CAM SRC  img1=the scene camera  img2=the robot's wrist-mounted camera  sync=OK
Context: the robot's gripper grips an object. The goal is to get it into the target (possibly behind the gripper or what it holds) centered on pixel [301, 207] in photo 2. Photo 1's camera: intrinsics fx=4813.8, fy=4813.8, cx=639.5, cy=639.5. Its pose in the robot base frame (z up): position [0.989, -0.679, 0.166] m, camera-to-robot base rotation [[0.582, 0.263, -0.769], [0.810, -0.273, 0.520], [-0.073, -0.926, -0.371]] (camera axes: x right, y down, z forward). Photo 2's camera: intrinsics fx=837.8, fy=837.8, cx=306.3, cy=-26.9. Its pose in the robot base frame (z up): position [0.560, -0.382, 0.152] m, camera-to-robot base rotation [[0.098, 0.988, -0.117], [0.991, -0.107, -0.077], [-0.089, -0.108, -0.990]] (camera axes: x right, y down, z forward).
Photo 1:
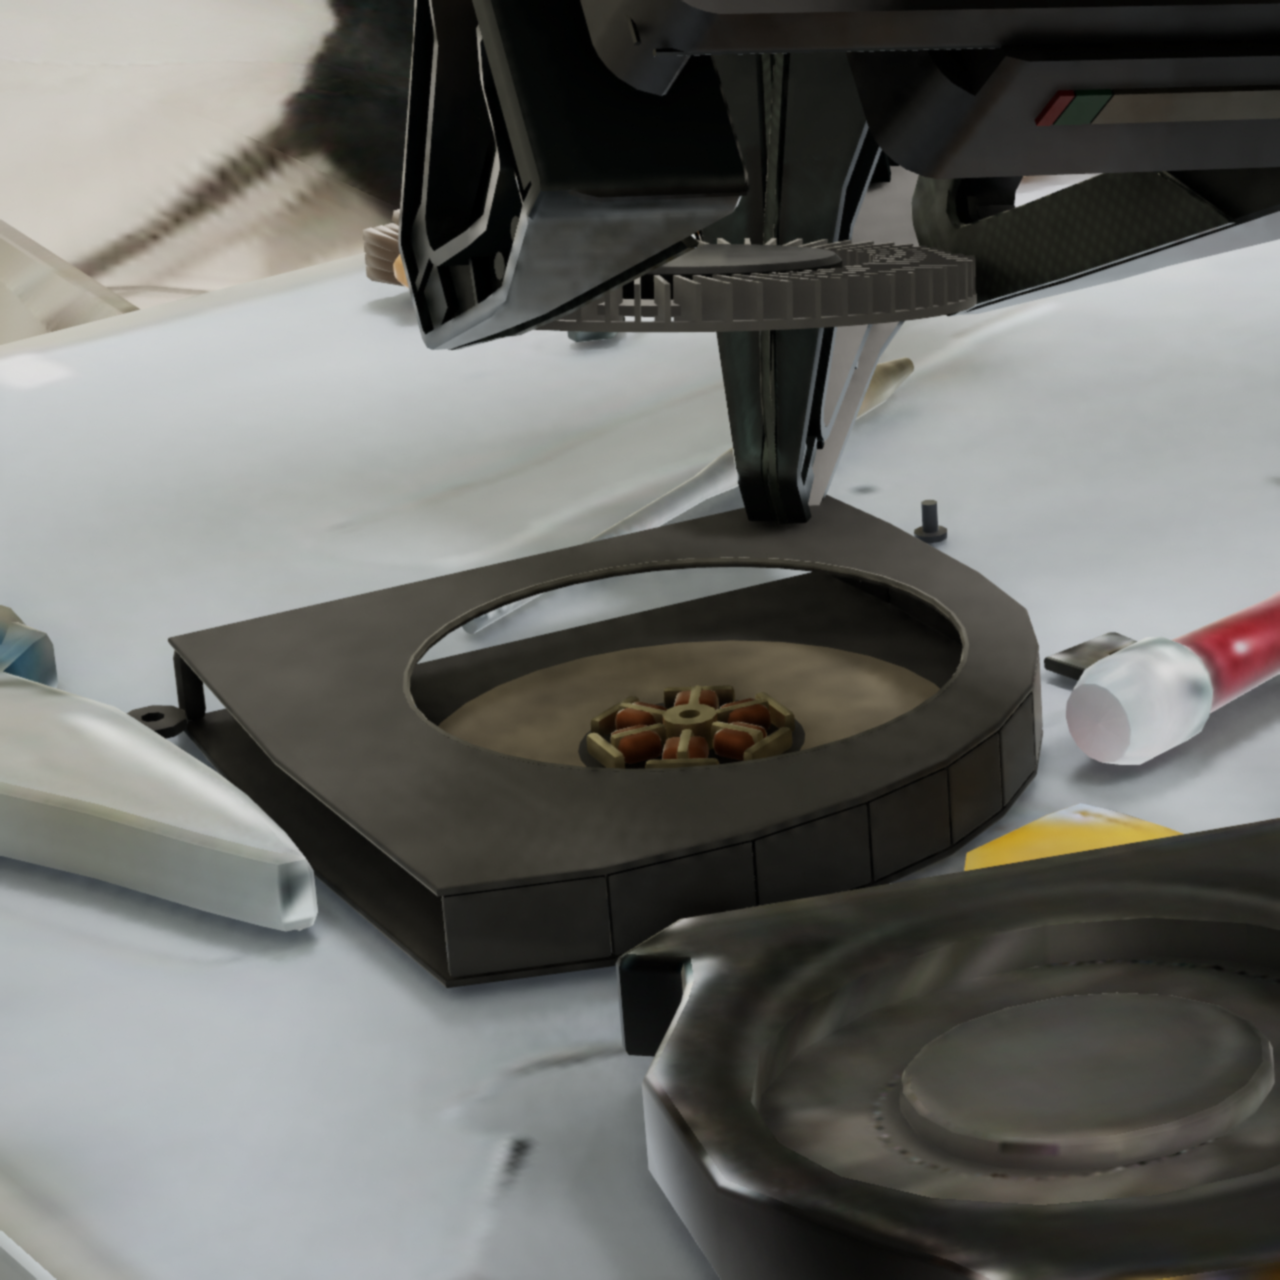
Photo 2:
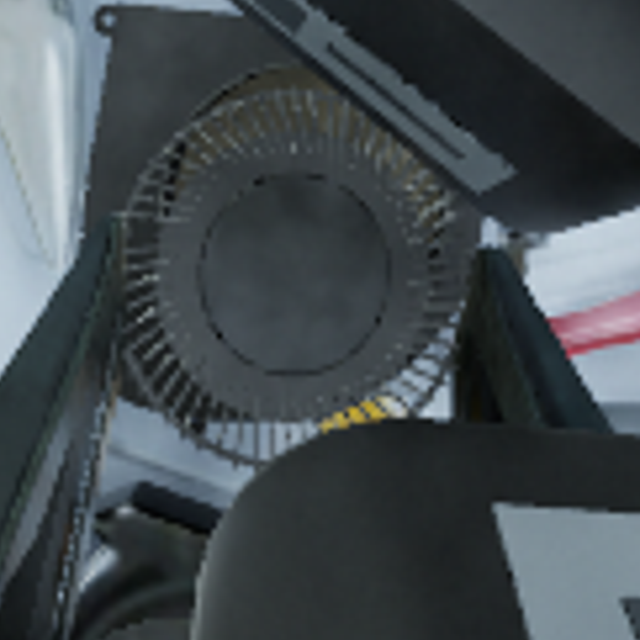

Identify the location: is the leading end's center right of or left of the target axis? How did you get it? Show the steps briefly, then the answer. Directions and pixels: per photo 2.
Leading end at (293, 269), target at (301, 207)
Gap along the axis ≈ 40.9 mm
Pushed straight in, it lands at (313, 223)
Its miss has a component of 12.0 px right
Scale that way ≈ 4.65 px/mm
Offset = 12.0 / 4.65 = 2.6 mm
Answer: right
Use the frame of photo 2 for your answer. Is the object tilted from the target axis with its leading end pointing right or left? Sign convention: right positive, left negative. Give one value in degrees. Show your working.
Leading end at (293, 269)
10 mm back along its center line: (297, 274)
If it were straight, that would be at (286, 285)
The difference has a component of 10.3 px right
At about 6.47 px/mm, that's 10.3 / 6.47 = 1.6 mm
Its rear end leans asin(1.6 / 10) = 9° that way, so its leading end points left
Answer: -9
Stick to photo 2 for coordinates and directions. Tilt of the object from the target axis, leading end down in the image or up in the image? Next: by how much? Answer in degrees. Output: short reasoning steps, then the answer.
Leading end at (293, 269)
10 mm back along its center line: (297, 274)
If it were straight, that would be at (286, 285)
The difference has a component of 10.9 px up in the image
At about 6.72 px/mm, that's 10.9 / 6.72 = 1.6 mm
Its rear end leans asin(1.6 / 10) = 9° that way, so its leading end points down in the image
Answer: down, 9°
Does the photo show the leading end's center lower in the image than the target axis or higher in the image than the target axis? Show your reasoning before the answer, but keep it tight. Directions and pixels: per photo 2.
Leading end at (293, 269), target at (301, 207)
Gap along the axis ≈ 40.9 mm
Pushed straight in, it lands at (313, 223)
Its miss has a component of 15.8 px down in the image
Scale that way ≈ 4.79 px/mm
Offset = 15.8 / 4.79 = 3.3 mm
Answer: lower
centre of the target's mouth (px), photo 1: (685, 660)
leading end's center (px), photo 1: (695, 305)
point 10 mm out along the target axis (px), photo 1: (679, 574)
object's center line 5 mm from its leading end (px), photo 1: (695, 257)
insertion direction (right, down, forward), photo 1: [0.07, 0.93, 0.37]
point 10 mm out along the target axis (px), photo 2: (297, 215)
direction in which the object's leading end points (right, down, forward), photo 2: [-0.07, 0.27, 0.96]
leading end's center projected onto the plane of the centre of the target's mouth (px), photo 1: (721, 663)
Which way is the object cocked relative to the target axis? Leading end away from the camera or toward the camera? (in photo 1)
toward
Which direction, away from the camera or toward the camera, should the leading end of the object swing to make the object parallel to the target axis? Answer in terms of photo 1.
away
